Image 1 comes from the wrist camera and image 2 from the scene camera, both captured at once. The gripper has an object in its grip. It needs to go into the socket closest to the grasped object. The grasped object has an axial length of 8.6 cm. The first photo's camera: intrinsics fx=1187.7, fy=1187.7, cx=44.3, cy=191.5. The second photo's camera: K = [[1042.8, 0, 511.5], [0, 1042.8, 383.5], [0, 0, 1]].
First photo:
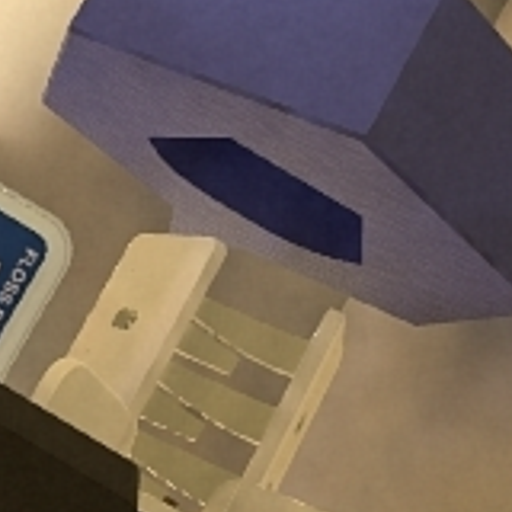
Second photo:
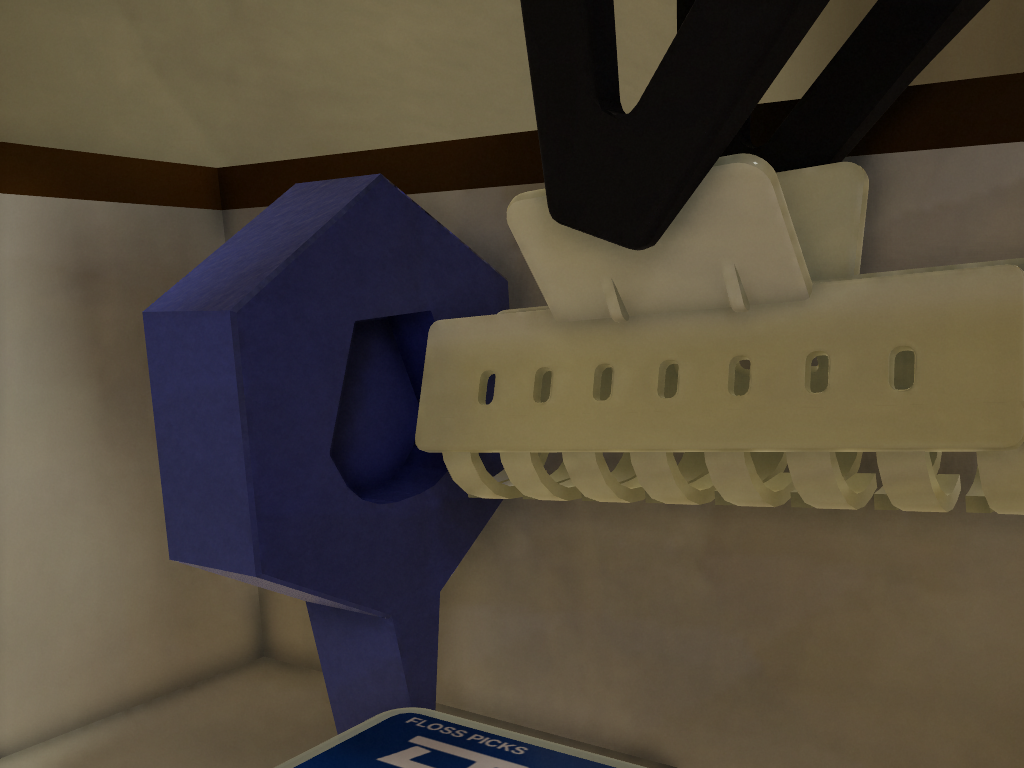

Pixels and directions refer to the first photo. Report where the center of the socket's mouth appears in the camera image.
(263, 196)

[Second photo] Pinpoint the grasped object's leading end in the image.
(473, 404)

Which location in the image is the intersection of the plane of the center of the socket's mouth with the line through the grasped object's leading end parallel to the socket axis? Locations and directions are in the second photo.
(418, 401)

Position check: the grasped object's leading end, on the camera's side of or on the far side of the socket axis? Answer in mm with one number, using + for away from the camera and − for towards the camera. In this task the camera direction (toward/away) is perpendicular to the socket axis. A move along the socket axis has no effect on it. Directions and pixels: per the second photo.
4

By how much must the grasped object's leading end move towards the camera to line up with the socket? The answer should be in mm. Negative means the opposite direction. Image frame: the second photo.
4

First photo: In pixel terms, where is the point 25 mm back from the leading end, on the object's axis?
(162, 451)

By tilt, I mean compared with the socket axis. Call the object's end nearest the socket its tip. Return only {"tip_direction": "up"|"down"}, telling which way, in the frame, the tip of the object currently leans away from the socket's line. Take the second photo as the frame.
{"tip_direction": "down"}

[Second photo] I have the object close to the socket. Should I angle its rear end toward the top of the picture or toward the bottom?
Bottom

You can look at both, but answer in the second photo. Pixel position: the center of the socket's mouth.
(401, 407)

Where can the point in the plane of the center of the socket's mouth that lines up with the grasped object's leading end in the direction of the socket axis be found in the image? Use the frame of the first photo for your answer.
(291, 212)

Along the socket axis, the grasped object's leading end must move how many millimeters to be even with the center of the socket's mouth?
12 mm

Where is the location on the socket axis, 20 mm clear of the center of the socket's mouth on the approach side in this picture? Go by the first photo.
(193, 321)

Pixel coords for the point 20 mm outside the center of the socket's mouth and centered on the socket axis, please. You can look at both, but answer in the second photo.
(496, 412)

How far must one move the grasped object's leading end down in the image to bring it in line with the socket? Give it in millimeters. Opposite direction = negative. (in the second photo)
1

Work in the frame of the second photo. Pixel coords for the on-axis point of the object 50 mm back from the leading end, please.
(757, 393)

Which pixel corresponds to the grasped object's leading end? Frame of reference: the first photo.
(249, 287)

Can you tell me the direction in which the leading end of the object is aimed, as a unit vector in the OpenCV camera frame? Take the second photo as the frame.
[-0.81, 0.04, 0.58]

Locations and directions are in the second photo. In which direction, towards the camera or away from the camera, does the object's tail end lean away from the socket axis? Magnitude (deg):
towards, 1°
